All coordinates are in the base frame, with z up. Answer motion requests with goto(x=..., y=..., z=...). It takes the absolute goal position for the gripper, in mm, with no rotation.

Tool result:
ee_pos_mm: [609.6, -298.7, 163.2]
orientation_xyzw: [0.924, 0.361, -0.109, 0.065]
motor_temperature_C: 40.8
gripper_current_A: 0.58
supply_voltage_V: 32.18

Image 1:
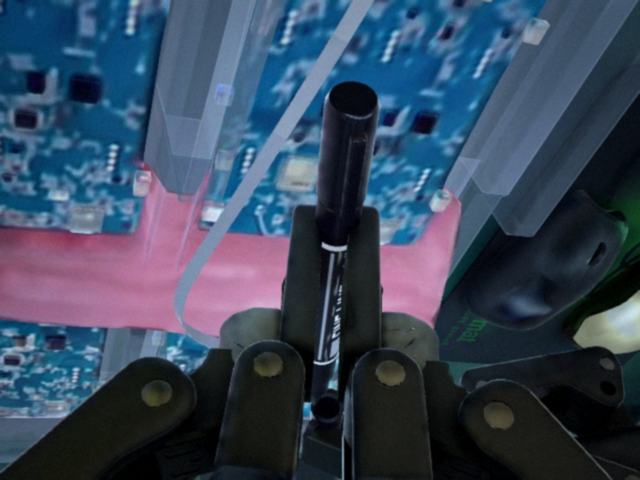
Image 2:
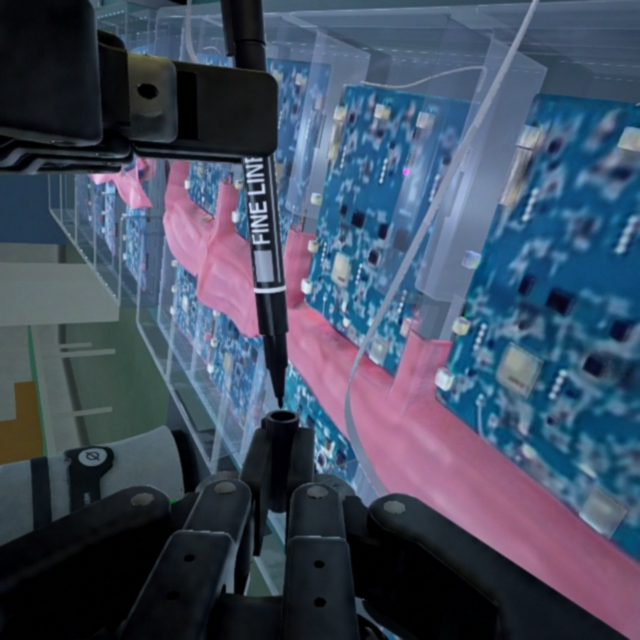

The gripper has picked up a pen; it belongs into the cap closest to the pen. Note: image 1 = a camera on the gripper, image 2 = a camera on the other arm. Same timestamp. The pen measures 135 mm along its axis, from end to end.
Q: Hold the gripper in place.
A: goto(x=609.6, y=-298.7, z=163.2)
